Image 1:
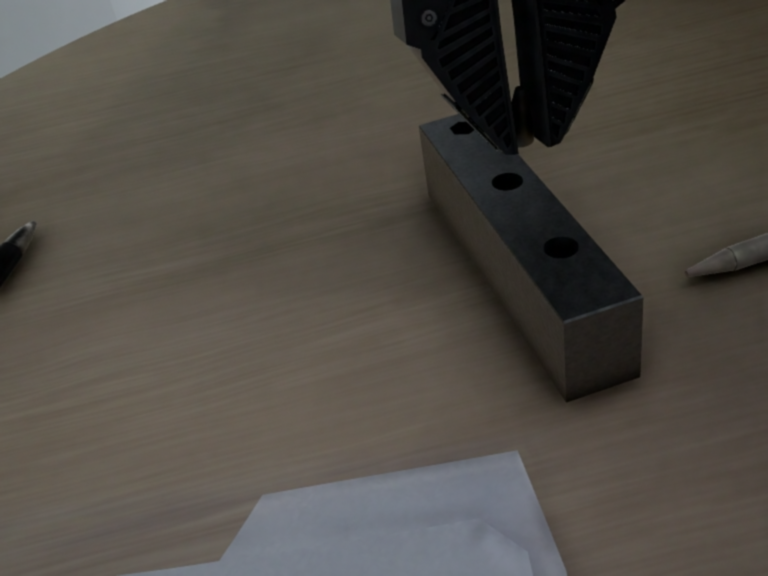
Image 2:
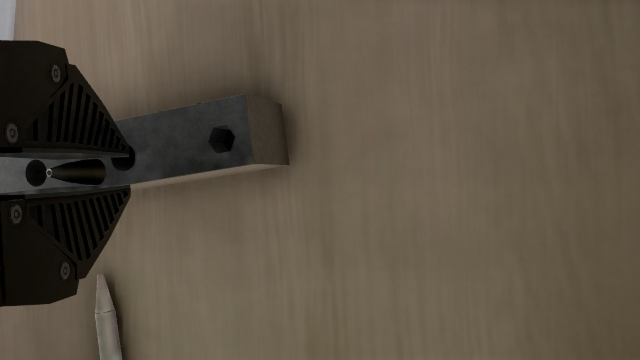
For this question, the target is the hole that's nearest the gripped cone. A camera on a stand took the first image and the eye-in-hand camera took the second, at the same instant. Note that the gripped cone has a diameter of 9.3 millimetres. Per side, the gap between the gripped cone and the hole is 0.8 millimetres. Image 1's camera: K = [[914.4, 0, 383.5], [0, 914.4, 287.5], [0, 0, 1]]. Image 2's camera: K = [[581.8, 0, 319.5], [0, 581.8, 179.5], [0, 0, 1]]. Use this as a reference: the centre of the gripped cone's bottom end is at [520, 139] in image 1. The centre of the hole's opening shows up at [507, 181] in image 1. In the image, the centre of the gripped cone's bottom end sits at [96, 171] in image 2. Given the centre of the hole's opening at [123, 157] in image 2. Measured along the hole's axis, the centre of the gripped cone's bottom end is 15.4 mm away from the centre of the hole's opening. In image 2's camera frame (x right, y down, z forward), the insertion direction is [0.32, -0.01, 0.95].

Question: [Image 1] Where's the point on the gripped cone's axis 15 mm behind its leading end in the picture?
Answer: [519, 101]

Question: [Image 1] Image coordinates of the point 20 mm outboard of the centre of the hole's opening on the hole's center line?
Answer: [503, 131]

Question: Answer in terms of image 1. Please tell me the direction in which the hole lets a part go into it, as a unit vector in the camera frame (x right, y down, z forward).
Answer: [0.15, 0.76, 0.63]

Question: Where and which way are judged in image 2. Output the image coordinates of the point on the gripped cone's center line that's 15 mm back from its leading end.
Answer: [61, 172]

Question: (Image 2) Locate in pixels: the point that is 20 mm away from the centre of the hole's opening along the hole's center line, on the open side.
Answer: [85, 155]

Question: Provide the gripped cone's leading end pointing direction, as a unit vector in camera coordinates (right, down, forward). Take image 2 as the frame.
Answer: [0.40, -0.03, 0.92]

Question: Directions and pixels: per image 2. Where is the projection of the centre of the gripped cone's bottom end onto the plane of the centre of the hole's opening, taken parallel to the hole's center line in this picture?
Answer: [123, 171]

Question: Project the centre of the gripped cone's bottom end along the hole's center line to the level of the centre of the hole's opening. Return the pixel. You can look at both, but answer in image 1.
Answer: [522, 177]

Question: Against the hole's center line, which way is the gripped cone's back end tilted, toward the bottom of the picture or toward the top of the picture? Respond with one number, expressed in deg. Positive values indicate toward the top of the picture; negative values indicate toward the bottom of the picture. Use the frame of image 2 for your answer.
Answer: -0.9

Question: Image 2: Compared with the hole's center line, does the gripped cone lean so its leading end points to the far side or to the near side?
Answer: Near side

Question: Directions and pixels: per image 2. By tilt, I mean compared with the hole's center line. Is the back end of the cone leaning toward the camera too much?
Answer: No

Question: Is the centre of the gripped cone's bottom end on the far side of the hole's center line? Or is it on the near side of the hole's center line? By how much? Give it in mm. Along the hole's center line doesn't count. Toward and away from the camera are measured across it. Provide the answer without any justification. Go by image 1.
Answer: Far side, 2 mm
